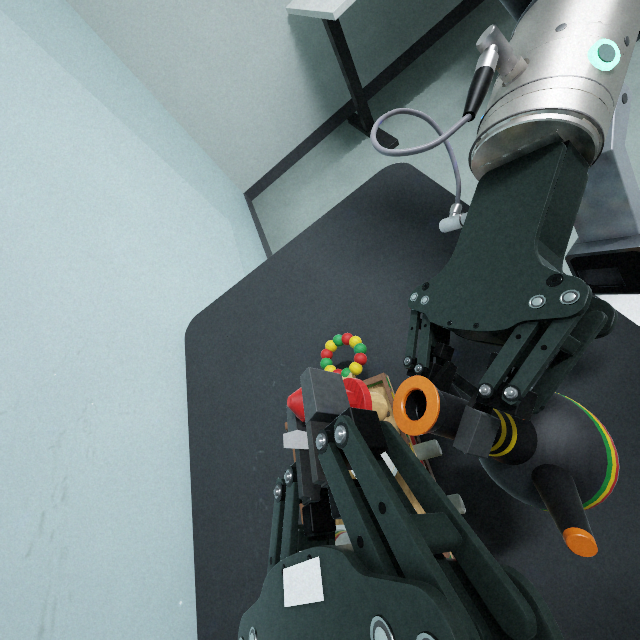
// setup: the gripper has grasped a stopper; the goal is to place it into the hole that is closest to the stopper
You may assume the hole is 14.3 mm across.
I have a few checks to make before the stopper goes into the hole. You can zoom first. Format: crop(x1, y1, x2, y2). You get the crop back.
crop(280, 300, 500, 520)
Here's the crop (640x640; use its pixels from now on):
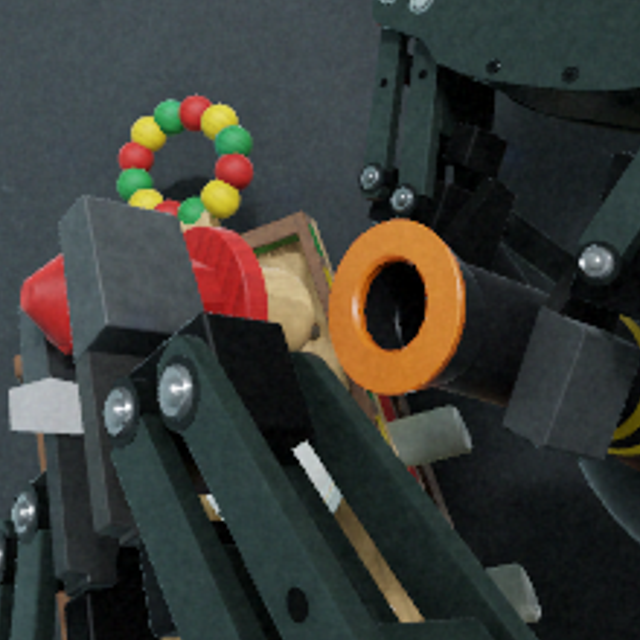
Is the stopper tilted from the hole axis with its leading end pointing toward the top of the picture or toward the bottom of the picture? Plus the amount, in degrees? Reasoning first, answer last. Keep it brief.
Leading end at x=285, y=314
30 mm back along its center line: x=125, y=302
If it were straight, that would be at x=123, y=266
The difference has a component of 33.6 px toward the bottom of the picture
At about 7.25 px/mm, that's 33.6 / 7.25 = 4.6 mm
Its tail end leans asin(4.6 / 30) = 9° that way, so its leading end points toward the top of the picture
So: up, 9°
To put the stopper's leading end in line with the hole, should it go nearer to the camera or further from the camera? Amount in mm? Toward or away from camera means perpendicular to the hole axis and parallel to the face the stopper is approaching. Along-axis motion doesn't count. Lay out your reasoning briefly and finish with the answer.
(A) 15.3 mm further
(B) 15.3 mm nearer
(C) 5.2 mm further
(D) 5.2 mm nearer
Leading end at x=285, y=314, hole at x=387, y=303
Gap along the axis ≈ 15.0 mm
Pushed straight in, it lands at x=356, y=336
Its miss has a component of 23.5 px further from the camera
Scale that way ≈ 4.56 px/mm
Offset = 23.5 / 4.56 = 5.2 mm
So: D
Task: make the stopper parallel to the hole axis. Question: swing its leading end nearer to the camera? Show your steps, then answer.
If it were straight, the stopper would be seen about 52° from end-on
It's seen about 47° from end-on
Its tail end leans 52 - 47 = 5° nearer to the camera, so its leading end points further from the camera
So: yes
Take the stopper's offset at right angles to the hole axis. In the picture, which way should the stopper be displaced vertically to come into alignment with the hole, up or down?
Up
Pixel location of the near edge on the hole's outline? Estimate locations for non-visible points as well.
x=423, y=313
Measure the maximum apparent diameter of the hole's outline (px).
93 px
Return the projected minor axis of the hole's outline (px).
69 px
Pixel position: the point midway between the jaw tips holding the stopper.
x=90, y=251
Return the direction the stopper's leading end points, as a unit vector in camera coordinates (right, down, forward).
[0.85, 0.21, 0.48]
